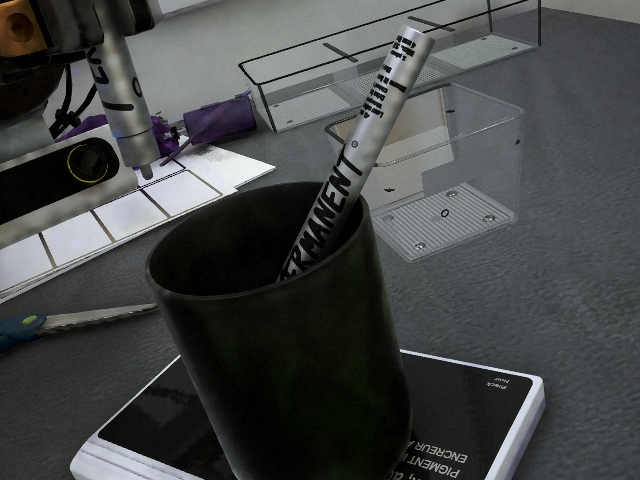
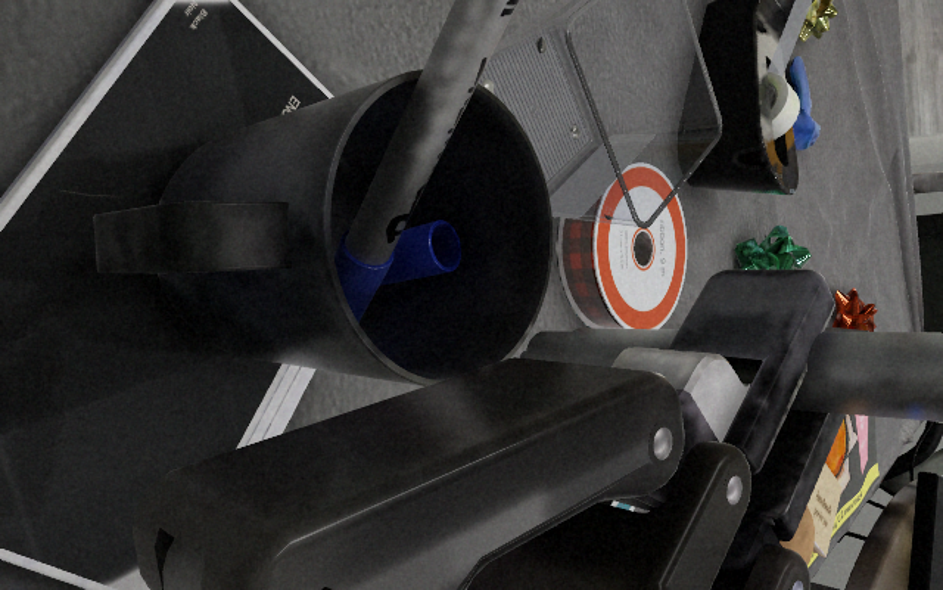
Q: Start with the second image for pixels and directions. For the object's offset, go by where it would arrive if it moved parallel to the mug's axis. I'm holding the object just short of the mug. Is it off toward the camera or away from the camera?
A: It's off toward the camera.

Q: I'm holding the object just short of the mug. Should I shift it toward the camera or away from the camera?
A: I should shift it away from the camera.

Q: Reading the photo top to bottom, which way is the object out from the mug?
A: Toward the bottom

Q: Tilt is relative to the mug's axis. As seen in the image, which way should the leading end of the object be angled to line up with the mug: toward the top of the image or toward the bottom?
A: top

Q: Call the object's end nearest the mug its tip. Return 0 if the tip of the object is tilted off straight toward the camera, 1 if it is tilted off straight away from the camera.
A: 1
